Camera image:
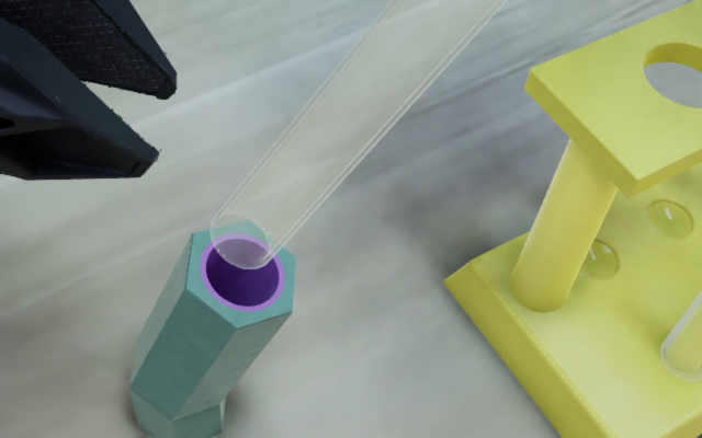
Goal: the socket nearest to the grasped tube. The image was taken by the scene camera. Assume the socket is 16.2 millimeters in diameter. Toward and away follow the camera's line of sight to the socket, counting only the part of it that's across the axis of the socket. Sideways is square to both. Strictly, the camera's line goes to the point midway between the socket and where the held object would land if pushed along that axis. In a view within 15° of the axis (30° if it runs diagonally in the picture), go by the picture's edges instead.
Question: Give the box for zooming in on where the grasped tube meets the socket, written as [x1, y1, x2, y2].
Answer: [150, 20, 500, 370]
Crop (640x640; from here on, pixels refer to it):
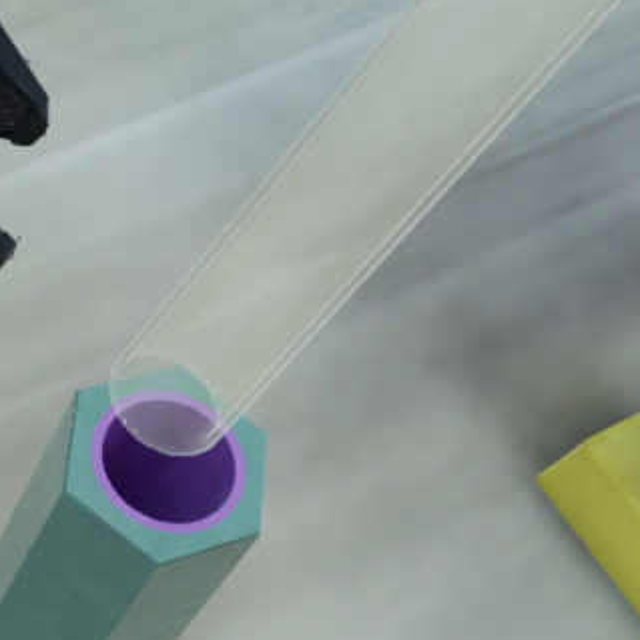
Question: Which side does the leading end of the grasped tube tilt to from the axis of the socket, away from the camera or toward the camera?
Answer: toward
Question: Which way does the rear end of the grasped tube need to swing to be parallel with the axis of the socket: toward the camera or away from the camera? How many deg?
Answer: toward, 9°
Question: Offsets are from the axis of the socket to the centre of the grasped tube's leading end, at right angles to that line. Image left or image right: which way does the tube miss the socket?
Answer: Image left
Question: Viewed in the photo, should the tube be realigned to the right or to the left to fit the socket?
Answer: Right
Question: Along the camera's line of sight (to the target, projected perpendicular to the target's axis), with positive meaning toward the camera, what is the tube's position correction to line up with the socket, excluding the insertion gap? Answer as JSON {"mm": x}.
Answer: {"mm": 5.0}
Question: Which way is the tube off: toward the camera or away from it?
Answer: Away from the camera, 5.0 mm.
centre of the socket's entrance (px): [169, 460]
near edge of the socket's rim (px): [137, 511]
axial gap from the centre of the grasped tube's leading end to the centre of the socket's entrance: 2.5 mm
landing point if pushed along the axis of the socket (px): [159, 412]
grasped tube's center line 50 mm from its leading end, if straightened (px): [323, 145]
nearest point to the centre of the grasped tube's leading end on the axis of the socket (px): [176, 450]
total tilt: 11°
